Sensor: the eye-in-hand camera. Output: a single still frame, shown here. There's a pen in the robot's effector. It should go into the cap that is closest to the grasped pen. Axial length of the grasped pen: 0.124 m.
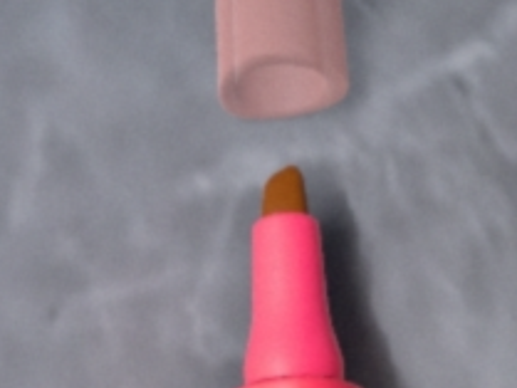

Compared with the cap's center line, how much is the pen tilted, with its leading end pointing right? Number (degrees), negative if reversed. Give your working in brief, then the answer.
Leading end at (286, 165)
20 mm back along its center line: (295, 334)
If it were straight, that would be at (296, 335)
The difference has a component of 0.9 px left
At about 9.27 px/mm, that's 0.9 / 9.27 = 0.1 mm
Its tail end leans asin(0.1 / 20) = 0° that way
Final answer: 0

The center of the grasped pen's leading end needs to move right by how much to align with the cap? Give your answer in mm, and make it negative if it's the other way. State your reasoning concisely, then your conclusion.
Leading end at (286, 165), cap at (280, 89)
Gap along the axis ≈ 10.8 mm
Pushed straight in, it lands at (280, 80)
Its miss has a component of 0.9 px right
Scale that way ≈ 8.52 px/mm
Offset = 0.9 / 8.52 = 0.1 mm
Final answer: -0.1

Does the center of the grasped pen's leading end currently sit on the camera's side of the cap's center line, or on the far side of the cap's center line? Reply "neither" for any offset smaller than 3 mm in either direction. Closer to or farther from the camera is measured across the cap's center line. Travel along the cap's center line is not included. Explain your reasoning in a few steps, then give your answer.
Leading end at (286, 165), cap at (280, 89)
Gap along the axis ≈ 10.8 mm
Pushed straight in, it lands at (280, 80)
Its miss has a component of 9.3 px towards the camera
Scale that way ≈ 4.33 px/mm
Offset = 9.3 / 4.33 = 2.1 mm
Final answer: neither

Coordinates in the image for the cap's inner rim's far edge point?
(281, 111)

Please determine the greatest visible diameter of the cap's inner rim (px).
90

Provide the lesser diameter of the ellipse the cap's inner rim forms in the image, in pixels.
45

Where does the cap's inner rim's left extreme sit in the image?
(235, 92)

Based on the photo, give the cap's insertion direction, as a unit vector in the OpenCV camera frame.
[-0.05, -0.96, 0.26]

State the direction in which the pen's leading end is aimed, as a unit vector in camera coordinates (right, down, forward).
[-0.05, -0.96, 0.27]

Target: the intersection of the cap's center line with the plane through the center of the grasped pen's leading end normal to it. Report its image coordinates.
(285, 173)
